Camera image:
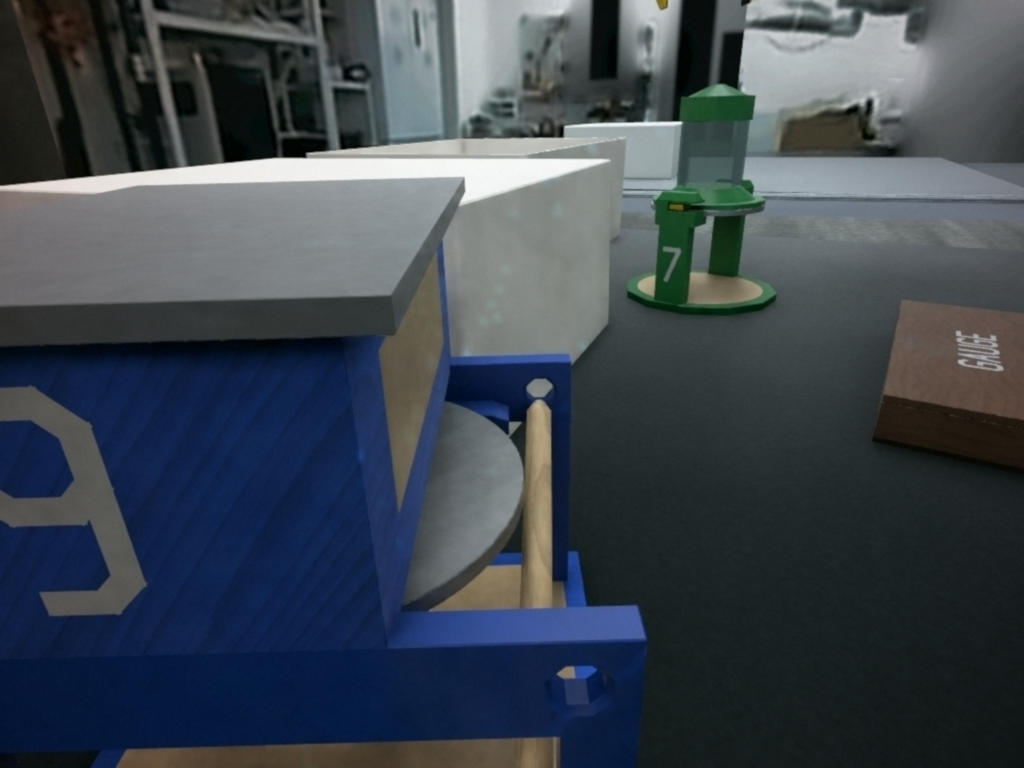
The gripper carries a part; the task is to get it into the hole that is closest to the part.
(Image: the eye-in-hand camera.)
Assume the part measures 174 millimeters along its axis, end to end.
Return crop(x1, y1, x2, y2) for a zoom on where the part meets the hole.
crop(500, 360, 610, 470)
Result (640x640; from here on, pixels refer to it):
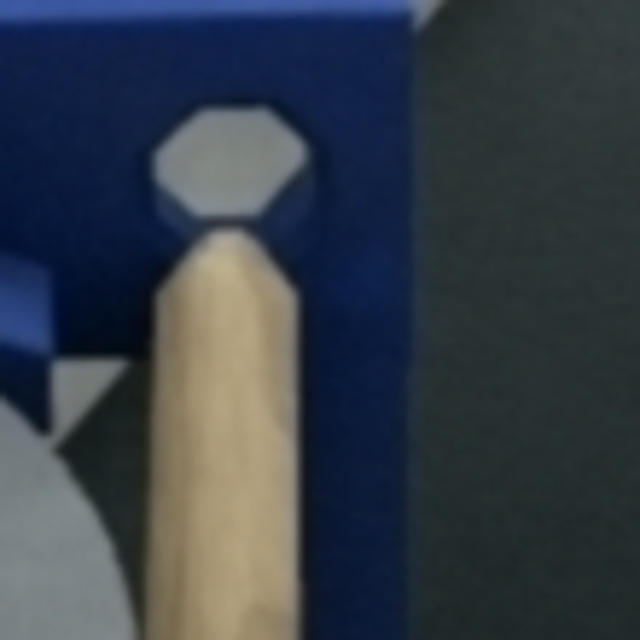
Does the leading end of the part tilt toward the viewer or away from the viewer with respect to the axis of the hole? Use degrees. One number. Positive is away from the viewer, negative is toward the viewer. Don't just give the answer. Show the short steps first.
If it were straight, the part would be seen about 27° from end-on
It's seen about 41° from end-on
Its back end leans 41 - 27 = 14° away from the viewer, so its leading end points toward the viewer
=> -14
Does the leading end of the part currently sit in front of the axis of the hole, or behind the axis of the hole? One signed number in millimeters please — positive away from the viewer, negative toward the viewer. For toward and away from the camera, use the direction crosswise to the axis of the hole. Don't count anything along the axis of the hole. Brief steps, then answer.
Leading end at x=227, y=249, hole at x=235, y=189
Gap along the axis ≈ 2.6 mm
Pushed straight in, it lands at x=225, y=230
Its miss has a component of 39.8 px away from the viewer
Scale that way ≈ 14.86 px/mm
Offset = 39.8 / 14.86 = 2.7 mm
=> +2.7
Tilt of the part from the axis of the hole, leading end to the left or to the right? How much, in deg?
right, 5°
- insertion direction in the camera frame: [-0.01, -0.42, 0.91]
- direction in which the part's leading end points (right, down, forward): [0.04, -0.63, 0.78]
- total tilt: 15°
